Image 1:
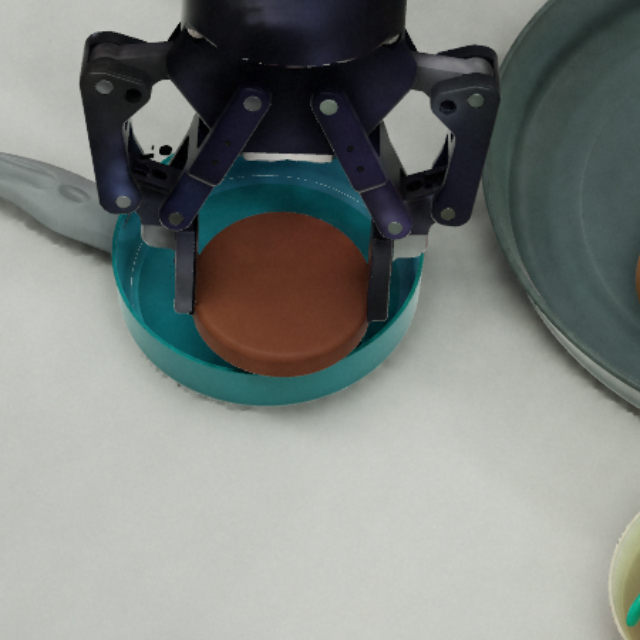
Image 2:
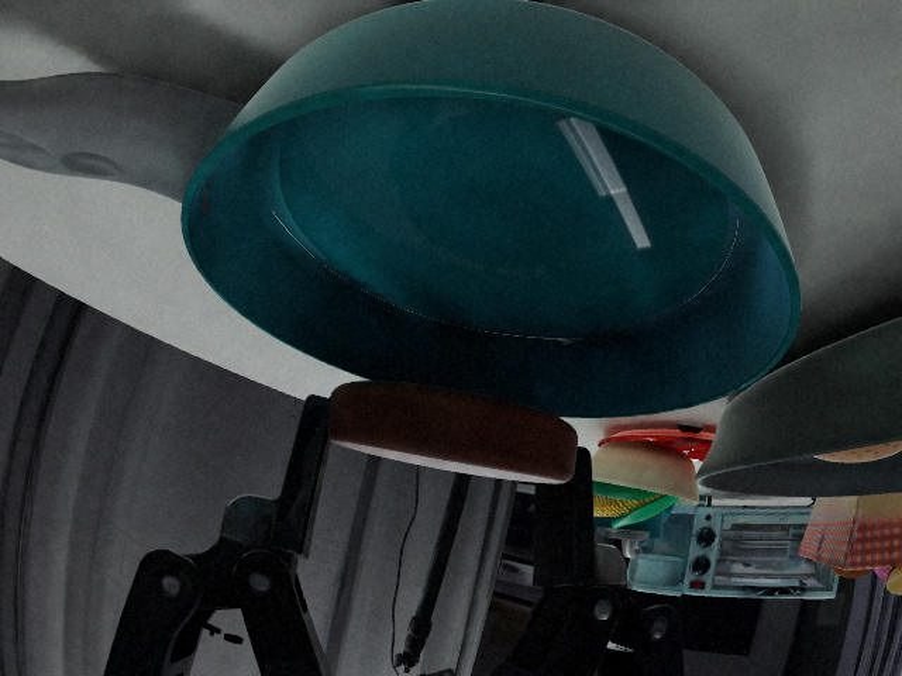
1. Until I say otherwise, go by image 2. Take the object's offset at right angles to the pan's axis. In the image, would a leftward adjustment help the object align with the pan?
No

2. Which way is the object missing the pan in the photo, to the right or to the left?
It's missing it to the left.

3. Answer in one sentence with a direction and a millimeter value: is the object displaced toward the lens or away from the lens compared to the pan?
It is displaced 32.5 mm away from the lens.
